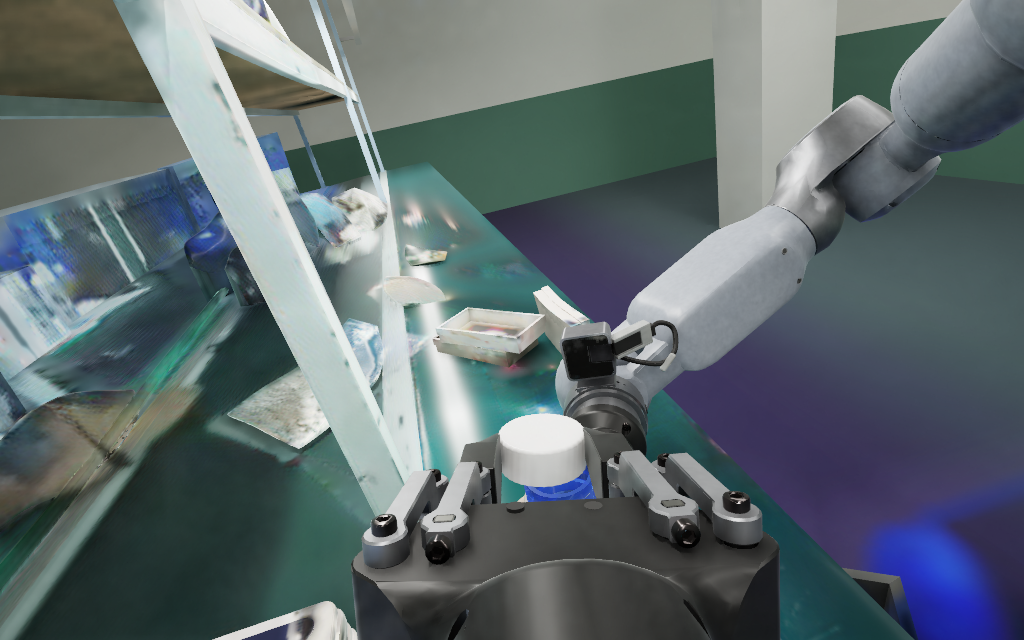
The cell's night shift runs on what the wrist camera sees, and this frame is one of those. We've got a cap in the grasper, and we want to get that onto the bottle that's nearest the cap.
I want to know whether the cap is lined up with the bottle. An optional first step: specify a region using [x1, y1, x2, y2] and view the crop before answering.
[480, 380, 650, 550]
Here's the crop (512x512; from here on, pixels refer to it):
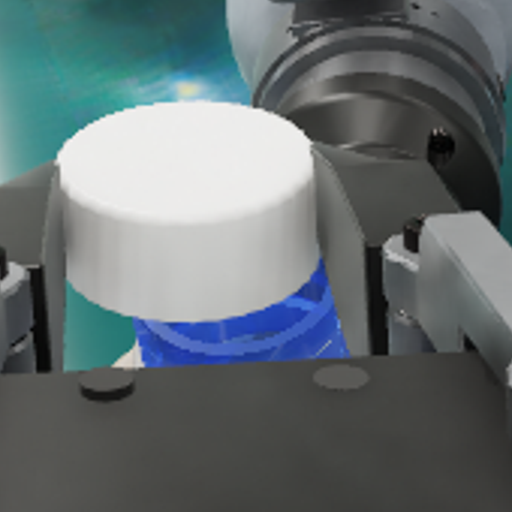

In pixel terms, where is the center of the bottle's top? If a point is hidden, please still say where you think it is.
[237, 278]

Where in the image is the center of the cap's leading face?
[190, 251]

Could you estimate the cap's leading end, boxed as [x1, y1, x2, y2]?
[60, 189, 321, 323]

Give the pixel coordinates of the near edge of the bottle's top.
[254, 352]

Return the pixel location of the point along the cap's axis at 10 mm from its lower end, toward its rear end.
[186, 187]

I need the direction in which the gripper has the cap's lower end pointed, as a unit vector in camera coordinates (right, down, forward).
[0.07, 0.97, 0.24]

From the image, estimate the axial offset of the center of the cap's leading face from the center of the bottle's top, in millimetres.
6

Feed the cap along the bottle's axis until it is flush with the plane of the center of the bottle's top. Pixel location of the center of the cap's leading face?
[197, 285]

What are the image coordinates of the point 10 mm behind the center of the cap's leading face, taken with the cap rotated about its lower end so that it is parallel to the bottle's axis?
[178, 194]

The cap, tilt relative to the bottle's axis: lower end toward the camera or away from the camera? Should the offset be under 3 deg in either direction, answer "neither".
Toward

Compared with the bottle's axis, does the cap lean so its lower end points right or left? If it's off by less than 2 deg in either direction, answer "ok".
Left
